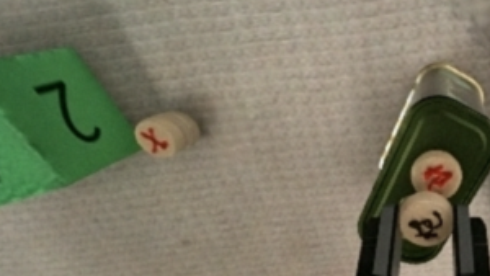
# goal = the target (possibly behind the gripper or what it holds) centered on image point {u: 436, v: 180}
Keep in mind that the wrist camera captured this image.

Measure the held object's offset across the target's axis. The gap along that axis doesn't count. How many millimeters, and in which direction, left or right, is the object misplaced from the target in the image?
3.5 mm, left

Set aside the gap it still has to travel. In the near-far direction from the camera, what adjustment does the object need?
Move it nearer the camera.

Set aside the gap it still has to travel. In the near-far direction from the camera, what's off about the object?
It's too far from the camera.
